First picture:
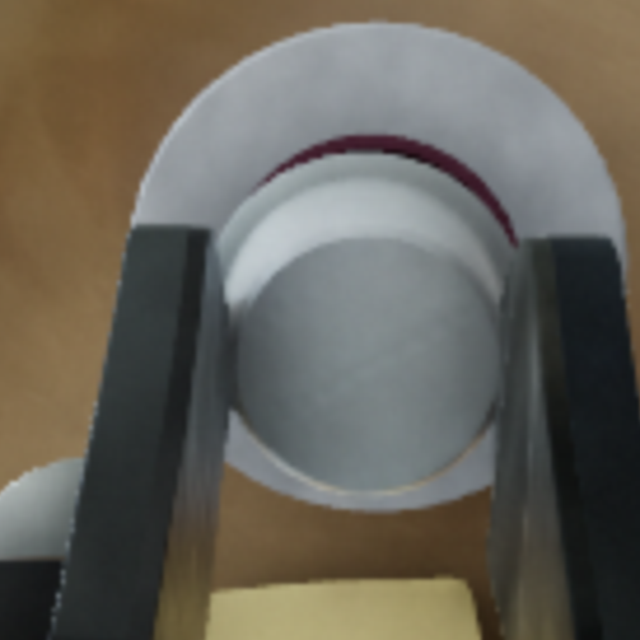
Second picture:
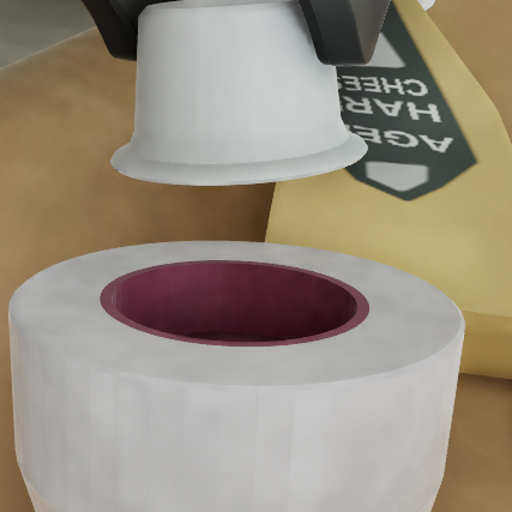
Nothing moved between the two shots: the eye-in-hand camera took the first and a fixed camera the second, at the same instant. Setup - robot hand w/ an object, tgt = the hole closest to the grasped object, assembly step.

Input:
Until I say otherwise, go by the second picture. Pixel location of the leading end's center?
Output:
(237, 155)

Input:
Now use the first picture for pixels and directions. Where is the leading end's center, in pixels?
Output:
(362, 318)

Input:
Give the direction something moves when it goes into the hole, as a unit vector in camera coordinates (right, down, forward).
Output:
[0.10, -0.29, 0.95]

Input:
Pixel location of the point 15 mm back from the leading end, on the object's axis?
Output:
(365, 349)

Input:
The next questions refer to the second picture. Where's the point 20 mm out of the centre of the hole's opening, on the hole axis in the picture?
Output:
(239, 175)

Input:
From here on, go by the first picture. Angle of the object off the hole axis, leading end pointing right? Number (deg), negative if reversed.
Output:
-4

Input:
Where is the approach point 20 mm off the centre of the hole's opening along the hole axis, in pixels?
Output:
(365, 325)

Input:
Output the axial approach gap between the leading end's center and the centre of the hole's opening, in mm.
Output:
23

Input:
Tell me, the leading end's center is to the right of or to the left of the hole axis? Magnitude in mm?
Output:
0 mm

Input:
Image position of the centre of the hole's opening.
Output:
(370, 288)

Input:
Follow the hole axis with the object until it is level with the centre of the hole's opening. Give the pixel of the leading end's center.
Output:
(368, 276)

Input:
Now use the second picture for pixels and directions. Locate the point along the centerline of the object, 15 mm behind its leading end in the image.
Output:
(234, 53)

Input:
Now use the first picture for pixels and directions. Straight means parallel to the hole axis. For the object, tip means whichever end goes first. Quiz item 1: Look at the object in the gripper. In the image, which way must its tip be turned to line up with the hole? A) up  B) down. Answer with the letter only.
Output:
A

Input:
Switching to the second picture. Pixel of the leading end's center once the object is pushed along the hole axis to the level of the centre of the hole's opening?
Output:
(231, 301)

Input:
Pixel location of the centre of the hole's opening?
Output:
(233, 297)

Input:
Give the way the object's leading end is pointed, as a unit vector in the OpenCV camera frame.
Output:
[0.07, 0.91, 0.40]

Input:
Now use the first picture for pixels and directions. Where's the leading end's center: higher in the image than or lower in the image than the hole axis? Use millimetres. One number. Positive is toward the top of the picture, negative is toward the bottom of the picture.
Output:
2

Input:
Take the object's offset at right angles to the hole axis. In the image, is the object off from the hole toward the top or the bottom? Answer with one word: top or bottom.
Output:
top
